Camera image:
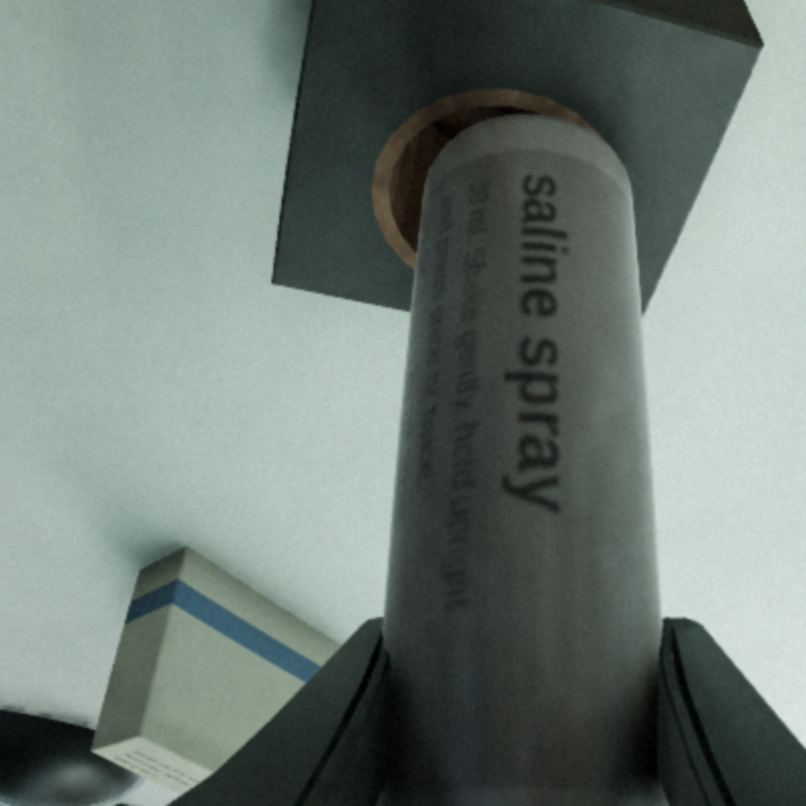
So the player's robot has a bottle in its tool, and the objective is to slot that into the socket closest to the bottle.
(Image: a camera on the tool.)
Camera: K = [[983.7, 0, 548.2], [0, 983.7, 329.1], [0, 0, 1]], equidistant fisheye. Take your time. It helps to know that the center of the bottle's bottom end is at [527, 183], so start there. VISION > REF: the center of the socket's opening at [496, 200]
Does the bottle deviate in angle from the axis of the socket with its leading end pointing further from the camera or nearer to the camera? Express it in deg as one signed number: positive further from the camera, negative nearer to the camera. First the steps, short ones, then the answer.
If it were straight, the bottle would be seen about 33° from end-on
It's seen about 45° from end-on
Its tail end leans 45 - 33 = 12° further from the camera, so its leading end points nearer to the camera
Final answer: -12
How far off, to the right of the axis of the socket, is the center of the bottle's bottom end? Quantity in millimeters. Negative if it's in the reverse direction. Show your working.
Leading end at [527, 183], socket at [496, 200]
Gap along the axis ≈ 2.2 mm
Pushed straight in, it lands at [528, 174]
Its miss has a component of 30.2 px to the right
Scale that way ≈ 7.29 px/mm
Offset = 30.2 / 7.29 = 4.1 mm
Final answer: +4.1
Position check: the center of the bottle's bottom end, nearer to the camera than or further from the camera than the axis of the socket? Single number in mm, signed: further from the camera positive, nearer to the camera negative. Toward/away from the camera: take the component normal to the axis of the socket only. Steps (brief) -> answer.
Leading end at [527, 183], socket at [496, 200]
Gap along the axis ≈ 2.2 mm
Pushed straight in, it lands at [528, 174]
Its miss has a component of 26.9 px nearer to the camera
Scale that way ≈ 6.07 px/mm
Offset = 26.9 / 6.07 = 4.4 mm
Final answer: -4.4
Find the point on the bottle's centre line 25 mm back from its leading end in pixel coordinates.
[525, 333]
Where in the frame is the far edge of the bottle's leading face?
[524, 249]
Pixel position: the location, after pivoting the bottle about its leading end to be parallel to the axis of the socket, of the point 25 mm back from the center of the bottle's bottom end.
[526, 303]
